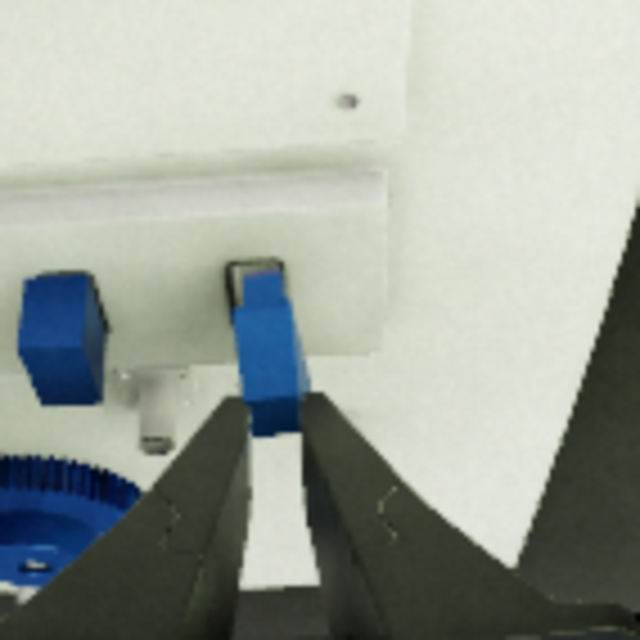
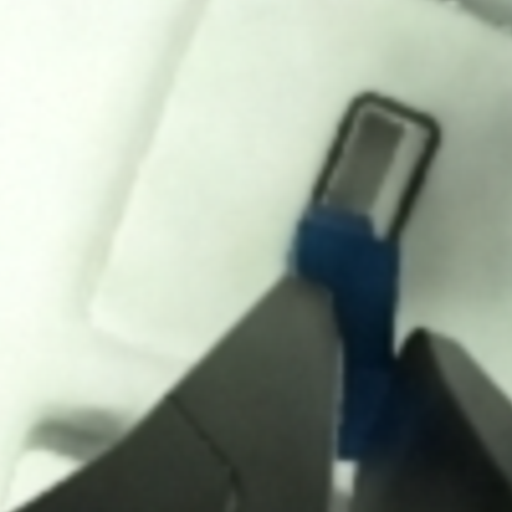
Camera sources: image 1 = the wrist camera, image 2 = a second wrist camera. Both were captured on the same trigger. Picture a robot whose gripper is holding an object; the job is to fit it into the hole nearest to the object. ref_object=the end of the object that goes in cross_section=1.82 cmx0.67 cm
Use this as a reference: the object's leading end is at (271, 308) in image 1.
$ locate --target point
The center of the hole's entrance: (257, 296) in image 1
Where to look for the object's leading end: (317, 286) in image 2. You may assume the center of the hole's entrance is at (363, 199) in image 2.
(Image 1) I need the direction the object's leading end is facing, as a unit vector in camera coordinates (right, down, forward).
[0.00, -0.54, 0.84]
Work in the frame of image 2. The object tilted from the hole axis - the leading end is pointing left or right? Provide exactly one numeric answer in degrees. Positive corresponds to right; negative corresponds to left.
5
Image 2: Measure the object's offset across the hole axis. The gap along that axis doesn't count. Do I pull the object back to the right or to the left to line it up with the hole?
right
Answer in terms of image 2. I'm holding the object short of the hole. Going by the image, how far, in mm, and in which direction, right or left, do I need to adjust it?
6.4 mm, right
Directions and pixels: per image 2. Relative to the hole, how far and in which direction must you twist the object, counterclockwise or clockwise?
Twist it 7° clockwise.
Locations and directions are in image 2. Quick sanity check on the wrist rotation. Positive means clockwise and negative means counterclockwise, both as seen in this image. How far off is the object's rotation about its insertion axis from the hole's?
-7°
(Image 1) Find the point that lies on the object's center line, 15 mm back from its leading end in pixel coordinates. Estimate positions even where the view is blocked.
(274, 369)
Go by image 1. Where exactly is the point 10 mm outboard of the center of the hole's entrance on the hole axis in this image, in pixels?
(258, 339)
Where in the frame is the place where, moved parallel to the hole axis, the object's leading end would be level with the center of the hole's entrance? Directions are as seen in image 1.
(269, 265)
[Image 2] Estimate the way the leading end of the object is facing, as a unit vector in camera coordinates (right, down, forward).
[-0.10, -0.42, 0.90]
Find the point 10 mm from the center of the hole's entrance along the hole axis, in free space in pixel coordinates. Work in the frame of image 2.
(377, 213)
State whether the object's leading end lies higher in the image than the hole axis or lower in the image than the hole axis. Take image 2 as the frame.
Lower
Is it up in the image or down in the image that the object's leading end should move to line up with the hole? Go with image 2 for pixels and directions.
Up
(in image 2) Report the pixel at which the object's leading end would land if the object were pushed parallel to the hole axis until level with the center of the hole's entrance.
(307, 267)
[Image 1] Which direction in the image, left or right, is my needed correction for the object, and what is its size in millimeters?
Left, 2.5 mm
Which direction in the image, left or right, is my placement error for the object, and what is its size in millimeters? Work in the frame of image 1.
Right, 2.5 mm
